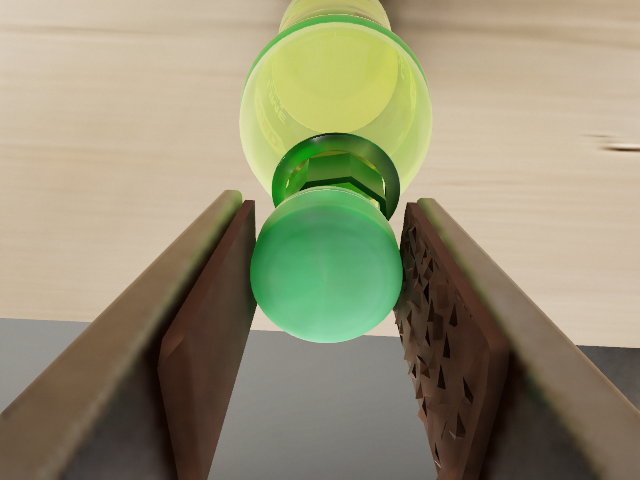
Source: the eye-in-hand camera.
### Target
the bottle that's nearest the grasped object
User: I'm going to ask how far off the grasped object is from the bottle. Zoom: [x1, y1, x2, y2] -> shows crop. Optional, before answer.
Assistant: [190, 110, 420, 340]
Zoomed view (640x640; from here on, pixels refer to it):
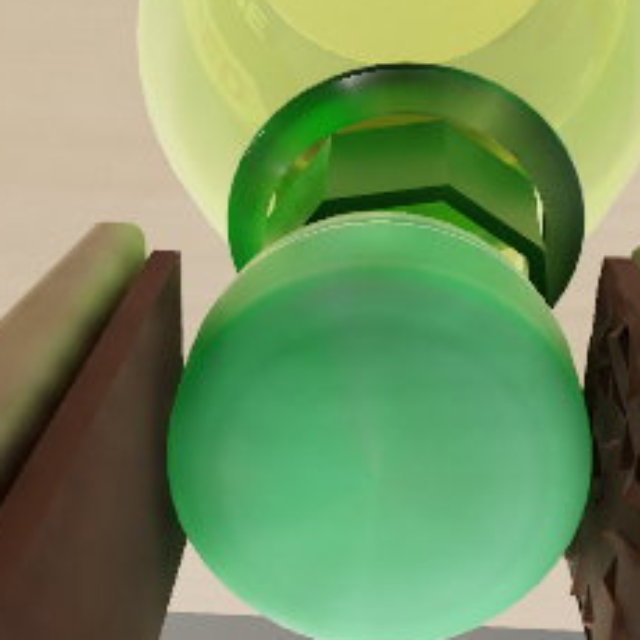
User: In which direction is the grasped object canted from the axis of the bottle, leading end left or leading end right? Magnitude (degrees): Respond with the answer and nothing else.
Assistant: 0 degrees
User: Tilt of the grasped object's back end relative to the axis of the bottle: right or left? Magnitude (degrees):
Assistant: 0 degrees
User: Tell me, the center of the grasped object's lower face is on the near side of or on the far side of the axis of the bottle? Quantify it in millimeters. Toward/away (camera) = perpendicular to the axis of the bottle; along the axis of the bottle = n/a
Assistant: 3.3 mm to the far side
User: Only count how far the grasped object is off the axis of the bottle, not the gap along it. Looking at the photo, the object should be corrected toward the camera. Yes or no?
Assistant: Yes
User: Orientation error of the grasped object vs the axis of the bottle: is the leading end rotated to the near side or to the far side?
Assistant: far side
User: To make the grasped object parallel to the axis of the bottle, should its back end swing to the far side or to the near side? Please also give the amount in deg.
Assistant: 13 degrees to the far side
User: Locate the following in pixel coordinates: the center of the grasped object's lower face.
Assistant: (380, 388)
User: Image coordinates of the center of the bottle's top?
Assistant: (406, 317)
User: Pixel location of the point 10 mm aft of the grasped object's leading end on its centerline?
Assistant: (379, 446)
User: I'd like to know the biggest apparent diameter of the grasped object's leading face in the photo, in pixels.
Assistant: 368
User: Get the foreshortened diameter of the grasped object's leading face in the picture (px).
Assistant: 334
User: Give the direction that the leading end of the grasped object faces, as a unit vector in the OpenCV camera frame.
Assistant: [0.03, -0.39, 0.92]
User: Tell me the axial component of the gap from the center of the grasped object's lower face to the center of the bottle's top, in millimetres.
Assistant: 5.3
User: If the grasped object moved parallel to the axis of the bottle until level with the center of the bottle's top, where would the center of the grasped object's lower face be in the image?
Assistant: (381, 349)
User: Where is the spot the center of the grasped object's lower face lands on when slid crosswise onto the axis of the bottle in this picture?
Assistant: (406, 355)
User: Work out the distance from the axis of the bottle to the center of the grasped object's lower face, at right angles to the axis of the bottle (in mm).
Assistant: 3.8
